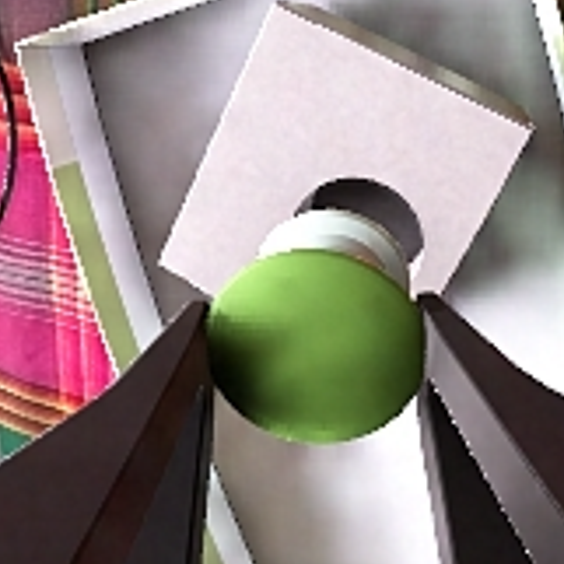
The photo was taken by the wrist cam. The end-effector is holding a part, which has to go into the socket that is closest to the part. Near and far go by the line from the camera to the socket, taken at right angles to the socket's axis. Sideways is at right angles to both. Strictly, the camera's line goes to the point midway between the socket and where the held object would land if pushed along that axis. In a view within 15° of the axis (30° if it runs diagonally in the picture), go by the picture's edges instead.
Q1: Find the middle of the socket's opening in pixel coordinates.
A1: [355, 243]

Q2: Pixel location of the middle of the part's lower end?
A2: [331, 282]

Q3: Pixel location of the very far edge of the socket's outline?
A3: [323, 295]

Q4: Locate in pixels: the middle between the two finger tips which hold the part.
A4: [313, 324]

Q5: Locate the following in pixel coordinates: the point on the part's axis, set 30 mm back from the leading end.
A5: [313, 354]

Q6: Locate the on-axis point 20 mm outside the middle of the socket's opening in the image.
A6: [338, 271]

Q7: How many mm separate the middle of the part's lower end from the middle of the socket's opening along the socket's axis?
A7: 31.5 mm

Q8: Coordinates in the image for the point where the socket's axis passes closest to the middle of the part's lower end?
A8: [325, 291]

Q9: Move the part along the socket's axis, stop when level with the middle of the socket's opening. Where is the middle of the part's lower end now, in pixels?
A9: [360, 235]

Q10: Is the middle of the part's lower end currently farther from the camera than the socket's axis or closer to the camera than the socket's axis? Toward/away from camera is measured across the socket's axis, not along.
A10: closer

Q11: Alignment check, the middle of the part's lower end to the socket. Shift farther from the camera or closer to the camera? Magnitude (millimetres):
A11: farther, 2.4 mm

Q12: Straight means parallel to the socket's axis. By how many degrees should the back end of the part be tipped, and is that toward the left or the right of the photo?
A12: 7°, toward the left.

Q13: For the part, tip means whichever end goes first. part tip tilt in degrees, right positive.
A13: -7
